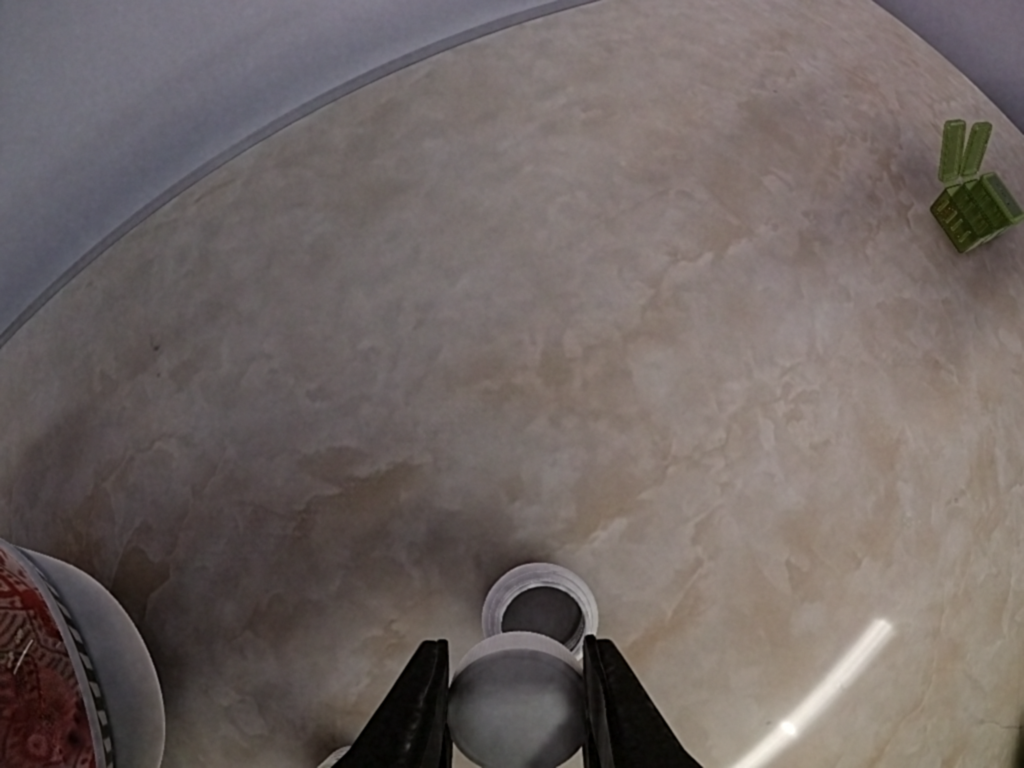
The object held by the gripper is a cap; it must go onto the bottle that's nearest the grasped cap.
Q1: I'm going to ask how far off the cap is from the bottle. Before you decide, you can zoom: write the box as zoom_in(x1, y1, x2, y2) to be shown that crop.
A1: zoom_in(390, 468, 690, 768)
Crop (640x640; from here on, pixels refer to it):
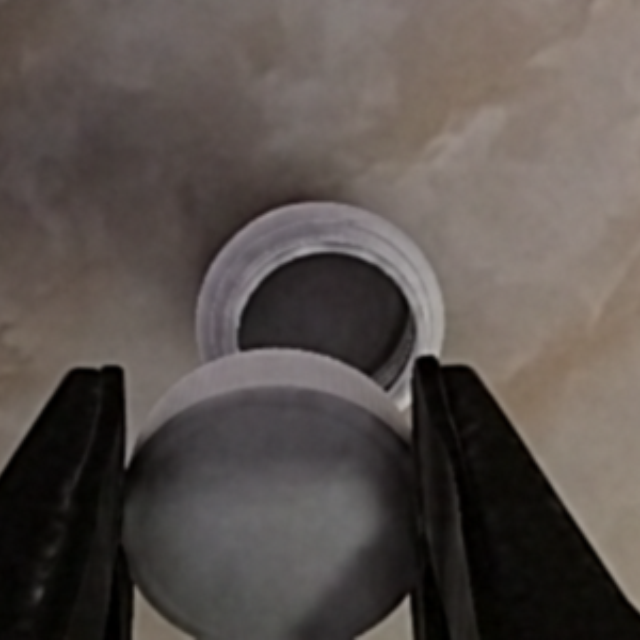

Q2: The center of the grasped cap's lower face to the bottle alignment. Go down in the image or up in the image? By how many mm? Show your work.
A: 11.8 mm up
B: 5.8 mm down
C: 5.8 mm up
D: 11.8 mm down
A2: Leading end at (275, 480), bottle at (327, 339)
Gap along the axis ≈ 24.8 mm
Pushed straight on, it lands at (274, 432)
Its miss has a component of 92.7 px down in the image
Scale that way ≈ 7.85 px/mm
Offset = 92.7 / 7.85 = 11.8 mm
Final answer: A

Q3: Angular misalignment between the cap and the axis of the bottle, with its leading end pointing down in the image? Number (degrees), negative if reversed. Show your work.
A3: Leading end at (275, 480)
10 mm back along its center line: (275, 519)
If it were straight, that would be at (276, 506)
The difference has a component of 12.6 px down in the image
At about 10.0 px/mm, that's 12.6 / 10.0 = 1.3 mm
Its tail end leans asin(1.3 / 10) = 7° that way, so its leading end points up in the image
Final answer: -7
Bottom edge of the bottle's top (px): (327, 435)
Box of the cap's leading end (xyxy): [130, 348, 420, 602]
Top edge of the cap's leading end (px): (275, 347)
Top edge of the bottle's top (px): (327, 240)
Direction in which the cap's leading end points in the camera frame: [0.02, 0.22, 0.98]
